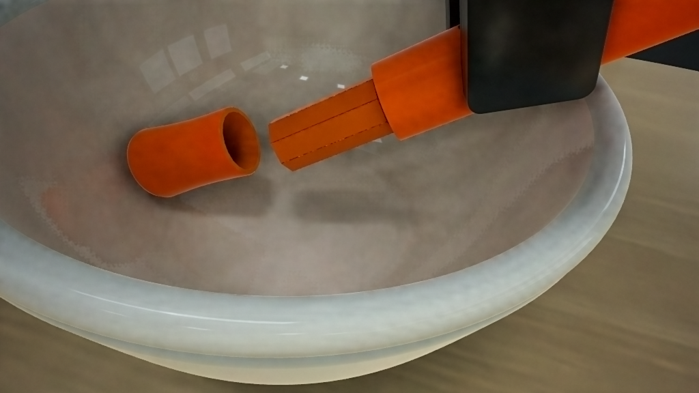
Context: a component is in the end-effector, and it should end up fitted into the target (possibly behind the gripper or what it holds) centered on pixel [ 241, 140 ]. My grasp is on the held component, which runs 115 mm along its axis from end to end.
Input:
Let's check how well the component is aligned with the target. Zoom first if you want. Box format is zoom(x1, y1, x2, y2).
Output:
zoom(160, 0, 510, 350)
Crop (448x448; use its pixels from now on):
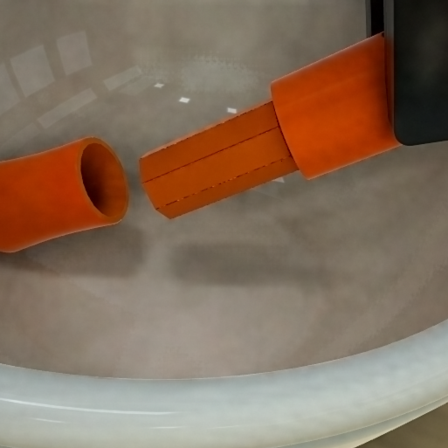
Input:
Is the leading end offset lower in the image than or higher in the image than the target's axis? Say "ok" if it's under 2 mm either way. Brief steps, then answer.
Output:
Leading end at x=159, y=185, target at x=104, y=180
Gap along the axis ≈ 11.6 mm
Pushed straight in, it lands at x=107, y=199
Its miss has a component of 18.9 px down in the image
Scale that way ≈ 5.16 px/mm
Offset = 18.9 / 5.16 = 3.7 mm
=> lower
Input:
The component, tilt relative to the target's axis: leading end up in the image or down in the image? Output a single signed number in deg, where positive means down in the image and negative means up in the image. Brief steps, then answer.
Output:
Leading end at x=159, y=185
30 mm back along its center line: x=307, y=124
If it were straight, that would be at x=312, y=145
The difference has a component of 21.9 px up in the image
At about 5.94 px/mm, that's 21.9 / 5.94 = 3.7 mm
Its tail end leans asin(3.7 / 30) = 7° that way, so its leading end points down in the image
=> 7
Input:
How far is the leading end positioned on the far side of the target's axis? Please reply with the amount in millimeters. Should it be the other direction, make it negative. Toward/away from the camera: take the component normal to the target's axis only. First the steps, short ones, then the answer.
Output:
Leading end at x=159, y=185, target at x=104, y=180
Gap along the axis ≈ 11.6 mm
Pushed straight in, it lands at x=107, y=199
Its miss has a component of 2.9 px towards the camera
Scale that way ≈ 2.71 px/mm
Offset = 2.9 / 2.71 = 1.1 mm
=> -1.1
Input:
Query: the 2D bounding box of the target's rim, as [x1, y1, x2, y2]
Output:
[80, 143, 125, 217]
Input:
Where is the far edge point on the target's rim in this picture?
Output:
x=123, y=175
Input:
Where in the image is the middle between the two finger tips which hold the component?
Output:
x=446, y=90
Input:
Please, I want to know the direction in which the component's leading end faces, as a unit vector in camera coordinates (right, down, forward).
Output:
[-0.90, 0.31, 0.31]
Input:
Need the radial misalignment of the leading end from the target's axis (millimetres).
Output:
3.8 mm
